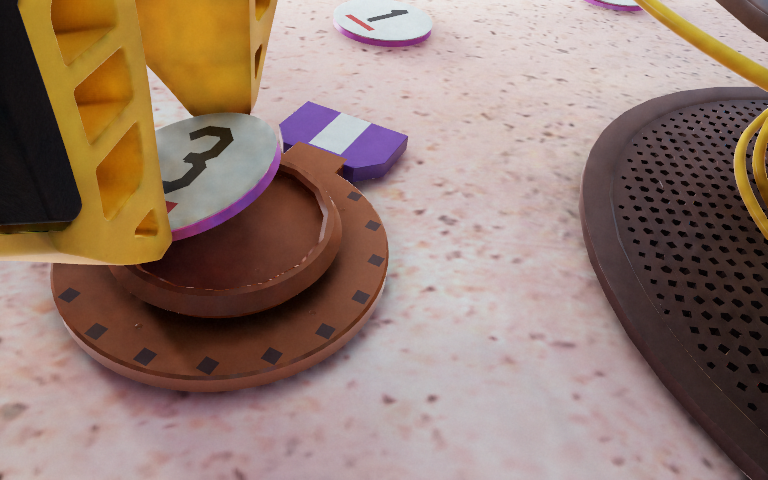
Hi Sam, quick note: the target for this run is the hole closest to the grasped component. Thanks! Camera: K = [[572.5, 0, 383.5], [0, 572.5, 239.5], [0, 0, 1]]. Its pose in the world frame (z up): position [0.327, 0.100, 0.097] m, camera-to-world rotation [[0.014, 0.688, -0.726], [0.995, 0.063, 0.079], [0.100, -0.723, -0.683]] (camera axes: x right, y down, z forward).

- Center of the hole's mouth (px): (226, 214)
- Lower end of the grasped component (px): (189, 178)
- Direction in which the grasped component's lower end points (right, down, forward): [0.19, 0.71, 0.68]
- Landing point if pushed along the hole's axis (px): (193, 203)
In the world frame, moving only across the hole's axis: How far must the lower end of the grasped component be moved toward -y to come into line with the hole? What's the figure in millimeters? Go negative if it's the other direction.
-8
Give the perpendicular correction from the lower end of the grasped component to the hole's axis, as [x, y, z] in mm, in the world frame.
[2.9, 7.6, 0.0]
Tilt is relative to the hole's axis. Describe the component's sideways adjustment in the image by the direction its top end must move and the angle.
Right, 16°
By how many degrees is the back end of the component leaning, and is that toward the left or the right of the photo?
16°, toward the left.
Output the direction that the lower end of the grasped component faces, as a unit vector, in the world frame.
[0.00, 0.29, -0.96]
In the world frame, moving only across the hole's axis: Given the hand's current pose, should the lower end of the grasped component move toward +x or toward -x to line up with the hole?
+x
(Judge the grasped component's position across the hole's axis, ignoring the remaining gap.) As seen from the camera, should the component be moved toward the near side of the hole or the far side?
near
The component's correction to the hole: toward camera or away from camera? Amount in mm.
Toward camera, 5 mm.
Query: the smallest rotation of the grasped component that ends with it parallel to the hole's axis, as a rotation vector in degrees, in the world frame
[-17, 0, 0]
